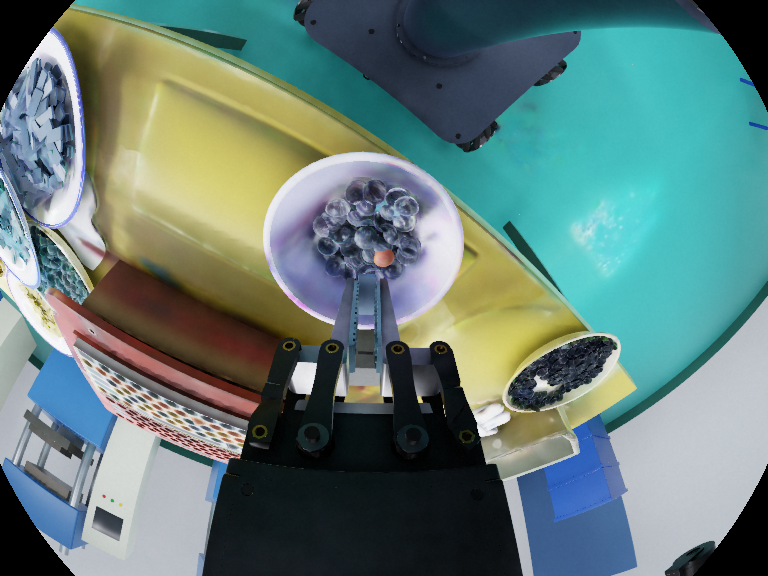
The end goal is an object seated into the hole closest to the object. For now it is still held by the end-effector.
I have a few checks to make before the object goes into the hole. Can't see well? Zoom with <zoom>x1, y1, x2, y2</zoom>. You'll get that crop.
<zoom>300, 250, 430, 380</zoom>
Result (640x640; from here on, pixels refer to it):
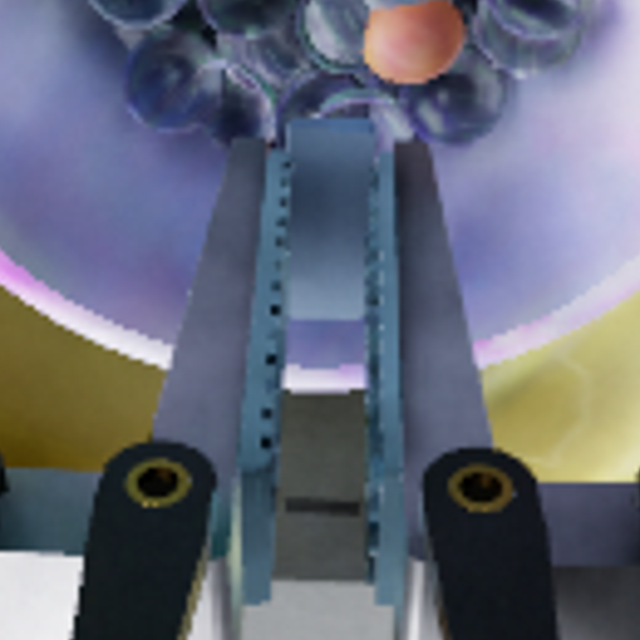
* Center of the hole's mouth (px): [323, 506]
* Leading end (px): [326, 316]
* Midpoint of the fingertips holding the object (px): [328, 225]
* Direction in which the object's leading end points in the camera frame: [-0.06, 0.78, 0.62]
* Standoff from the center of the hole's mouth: 40.1 mm
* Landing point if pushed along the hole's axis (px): [309, 486]
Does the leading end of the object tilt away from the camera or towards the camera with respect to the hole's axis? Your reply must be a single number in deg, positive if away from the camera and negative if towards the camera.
-1
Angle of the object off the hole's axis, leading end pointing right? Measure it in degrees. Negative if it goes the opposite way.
3
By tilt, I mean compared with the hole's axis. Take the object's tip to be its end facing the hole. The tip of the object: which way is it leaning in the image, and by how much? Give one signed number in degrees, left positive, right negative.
-3°
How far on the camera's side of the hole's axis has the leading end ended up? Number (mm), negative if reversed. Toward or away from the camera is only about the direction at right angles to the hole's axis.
-3.9
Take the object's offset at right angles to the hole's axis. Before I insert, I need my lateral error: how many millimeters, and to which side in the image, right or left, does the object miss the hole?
2.6 mm, left
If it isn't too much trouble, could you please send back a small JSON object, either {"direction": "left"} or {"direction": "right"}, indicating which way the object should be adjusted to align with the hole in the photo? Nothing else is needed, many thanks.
{"direction": "right"}
